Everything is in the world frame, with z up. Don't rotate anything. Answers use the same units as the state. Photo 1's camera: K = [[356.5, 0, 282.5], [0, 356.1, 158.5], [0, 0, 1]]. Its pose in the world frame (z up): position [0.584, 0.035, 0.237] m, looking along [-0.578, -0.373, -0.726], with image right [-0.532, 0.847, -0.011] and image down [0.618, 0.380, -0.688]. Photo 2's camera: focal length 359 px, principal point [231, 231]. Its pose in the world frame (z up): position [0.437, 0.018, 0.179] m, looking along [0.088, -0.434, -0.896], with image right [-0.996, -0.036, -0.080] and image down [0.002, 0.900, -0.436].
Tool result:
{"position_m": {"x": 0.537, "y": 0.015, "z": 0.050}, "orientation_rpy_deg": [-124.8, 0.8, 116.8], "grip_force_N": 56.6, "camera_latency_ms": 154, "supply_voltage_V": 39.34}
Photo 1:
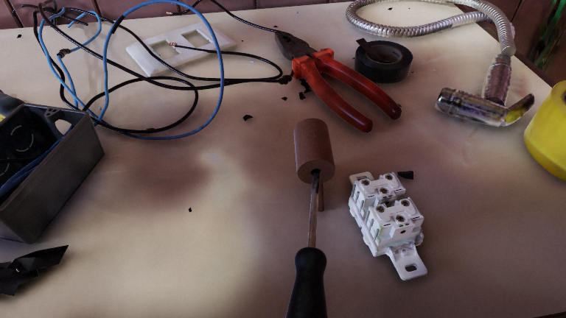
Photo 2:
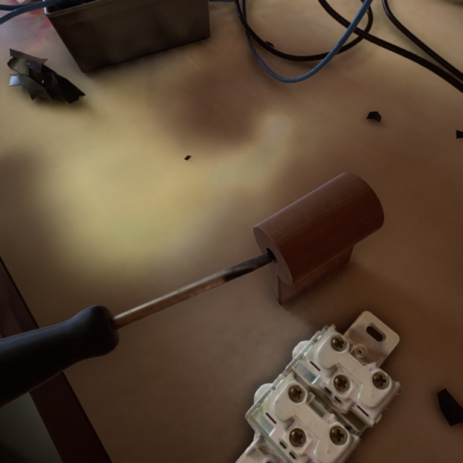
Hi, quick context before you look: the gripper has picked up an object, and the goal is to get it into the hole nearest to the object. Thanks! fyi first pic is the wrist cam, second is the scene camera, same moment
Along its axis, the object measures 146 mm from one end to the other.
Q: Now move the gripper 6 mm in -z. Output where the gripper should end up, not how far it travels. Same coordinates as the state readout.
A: {"x": 0.537, "y": 0.015, "z": 0.044}
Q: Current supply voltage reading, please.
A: 39.34 V
